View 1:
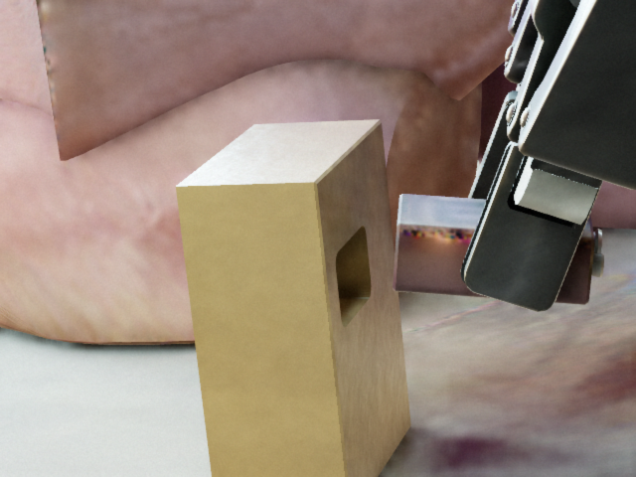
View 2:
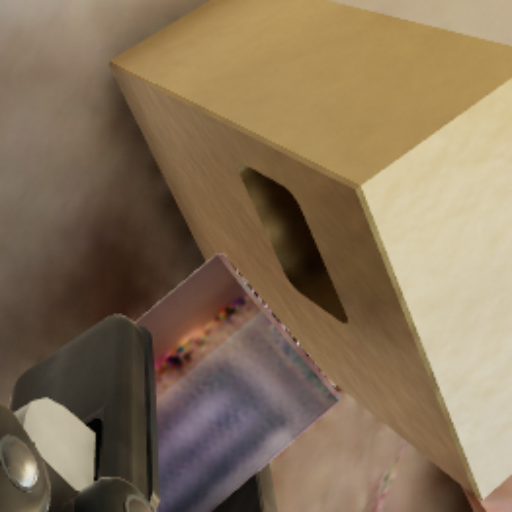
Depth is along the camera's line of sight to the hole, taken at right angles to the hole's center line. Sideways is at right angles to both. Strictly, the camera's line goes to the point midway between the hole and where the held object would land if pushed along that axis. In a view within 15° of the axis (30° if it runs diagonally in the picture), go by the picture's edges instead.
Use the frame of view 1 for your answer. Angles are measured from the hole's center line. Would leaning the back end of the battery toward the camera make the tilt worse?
No
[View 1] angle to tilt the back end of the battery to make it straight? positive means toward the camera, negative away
+14°
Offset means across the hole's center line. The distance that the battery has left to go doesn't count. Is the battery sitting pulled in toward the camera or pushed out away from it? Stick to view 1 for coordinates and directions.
Pushed out away from the camera, 4 mm.
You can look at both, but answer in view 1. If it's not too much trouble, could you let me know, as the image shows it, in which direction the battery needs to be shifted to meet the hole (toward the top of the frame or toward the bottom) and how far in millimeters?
Toward the bottom of the frame, 8 mm
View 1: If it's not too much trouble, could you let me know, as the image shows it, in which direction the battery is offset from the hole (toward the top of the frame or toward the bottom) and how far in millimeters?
Toward the top of the frame, 8 mm
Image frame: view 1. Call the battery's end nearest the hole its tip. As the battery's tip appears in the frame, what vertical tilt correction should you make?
Tip tilted down
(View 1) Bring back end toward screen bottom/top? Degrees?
Toward screen top, 5°
